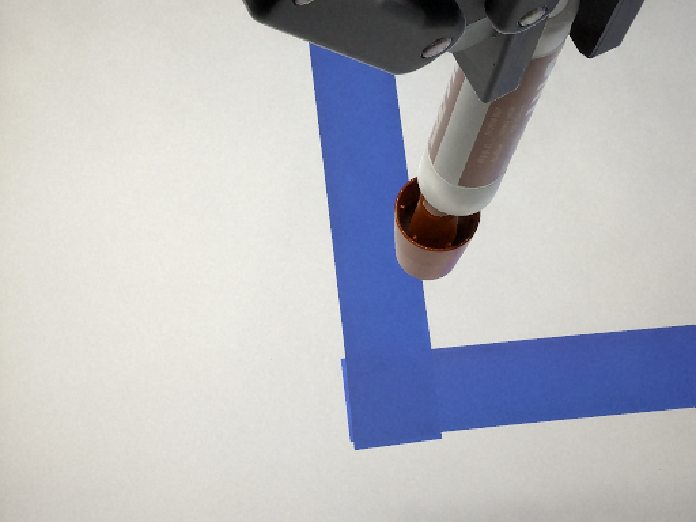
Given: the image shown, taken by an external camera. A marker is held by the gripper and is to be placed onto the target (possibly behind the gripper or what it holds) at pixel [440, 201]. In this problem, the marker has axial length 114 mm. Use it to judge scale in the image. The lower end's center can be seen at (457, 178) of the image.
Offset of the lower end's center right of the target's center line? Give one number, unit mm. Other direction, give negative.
2.3

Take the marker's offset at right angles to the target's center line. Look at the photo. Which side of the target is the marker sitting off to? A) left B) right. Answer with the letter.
B

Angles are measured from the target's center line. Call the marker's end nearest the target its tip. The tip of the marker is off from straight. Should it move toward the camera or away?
toward

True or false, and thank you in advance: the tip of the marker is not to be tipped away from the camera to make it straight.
True

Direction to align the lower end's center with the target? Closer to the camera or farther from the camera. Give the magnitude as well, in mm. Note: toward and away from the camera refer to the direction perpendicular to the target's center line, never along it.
5.0 mm closer

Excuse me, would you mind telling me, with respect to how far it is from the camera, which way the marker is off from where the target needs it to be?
Too far from the camera

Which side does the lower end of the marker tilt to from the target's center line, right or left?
Left

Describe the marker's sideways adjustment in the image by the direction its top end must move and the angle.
Left, 2°
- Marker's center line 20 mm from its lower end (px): (471, 143)
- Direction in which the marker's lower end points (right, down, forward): [-0.09, 0.32, 0.94]
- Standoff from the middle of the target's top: 3.4 mm
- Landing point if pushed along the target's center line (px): (456, 184)
